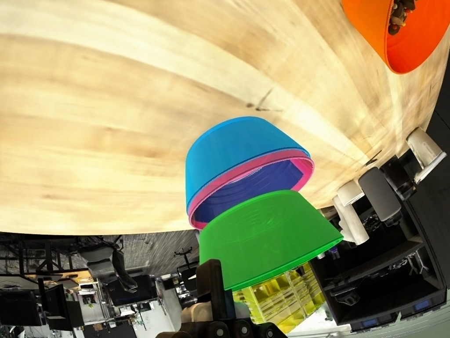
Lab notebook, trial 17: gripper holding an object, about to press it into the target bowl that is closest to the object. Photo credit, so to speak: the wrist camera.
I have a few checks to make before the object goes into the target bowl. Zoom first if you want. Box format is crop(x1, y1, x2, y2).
crop(120, 90, 360, 330)
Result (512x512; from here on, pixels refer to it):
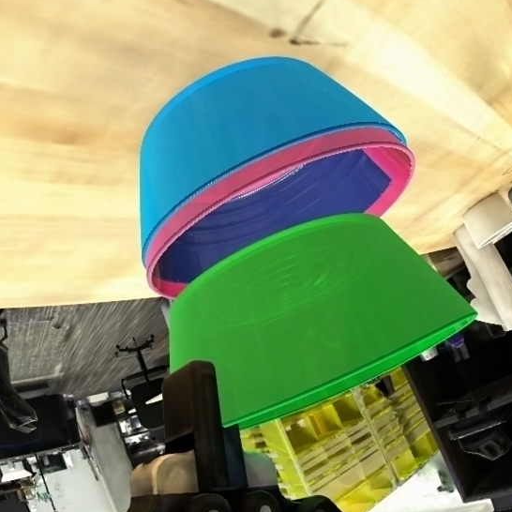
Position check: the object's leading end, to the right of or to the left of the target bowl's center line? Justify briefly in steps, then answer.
Leading end at [282, 278], target bowl at [289, 236]
Gap along the axis ≈ 14.5 mm
Pushed straight in, it lands at [268, 247]
Its miss has a component of 23.5 px left
Scale that way ≈ 2.45 px/mm
Offset = 23.5 / 2.45 = 9.6 mm
Answer: Left
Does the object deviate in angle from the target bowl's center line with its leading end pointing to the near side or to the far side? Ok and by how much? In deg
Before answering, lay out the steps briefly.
If it were straight, the object would be seen about 77° from end-on
It's seen about 72° from end-on
Its rear end leans 77 - 72 = 5° to the near side, so its leading end points to the far side
Answer: 5° to the far side
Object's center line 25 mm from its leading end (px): [306, 334]
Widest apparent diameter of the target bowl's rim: 286 px
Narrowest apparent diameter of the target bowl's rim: 94 px
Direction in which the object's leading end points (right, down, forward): [-0.32, -0.76, 0.57]
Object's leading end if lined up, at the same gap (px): [304, 267]
